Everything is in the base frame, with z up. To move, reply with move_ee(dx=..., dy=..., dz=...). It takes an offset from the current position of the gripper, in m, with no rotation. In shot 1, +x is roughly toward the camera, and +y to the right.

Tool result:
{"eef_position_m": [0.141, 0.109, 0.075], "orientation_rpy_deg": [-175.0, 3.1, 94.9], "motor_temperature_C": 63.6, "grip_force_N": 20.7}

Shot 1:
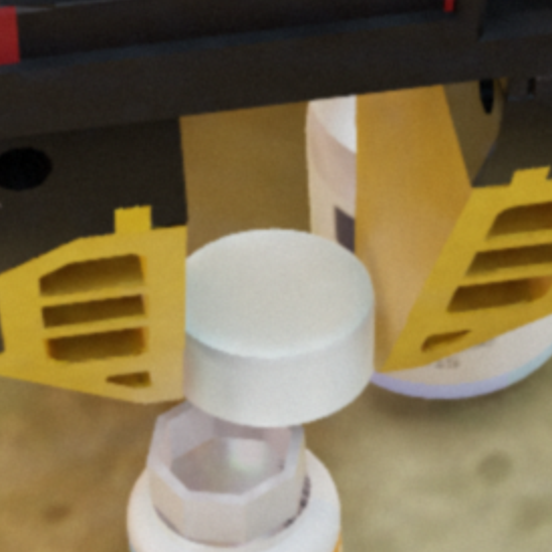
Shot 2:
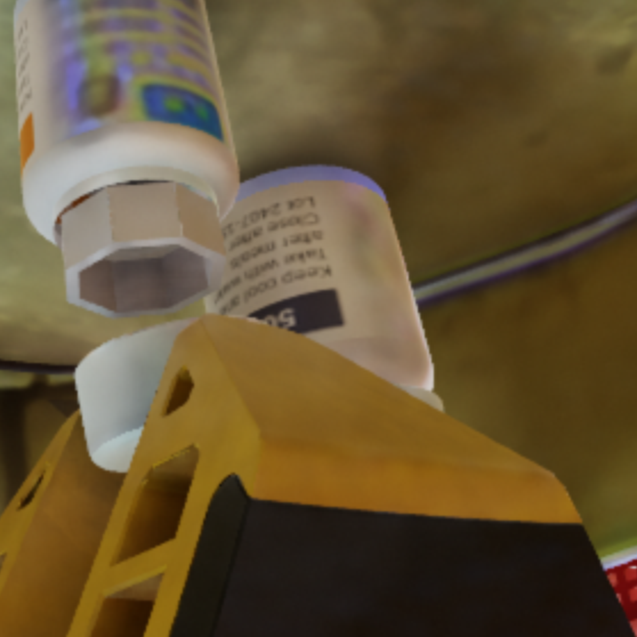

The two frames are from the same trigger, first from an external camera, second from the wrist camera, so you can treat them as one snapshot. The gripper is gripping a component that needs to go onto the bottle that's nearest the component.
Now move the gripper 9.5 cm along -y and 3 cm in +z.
move_ee(dx=0.000, dy=-0.095, dz=0.030)
